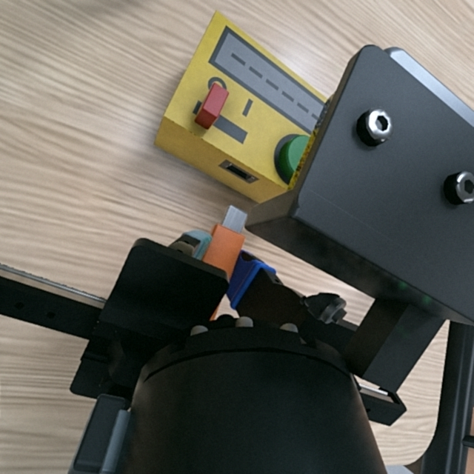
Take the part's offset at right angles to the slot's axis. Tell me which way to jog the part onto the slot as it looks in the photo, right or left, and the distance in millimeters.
Left, 8.3 millimeters
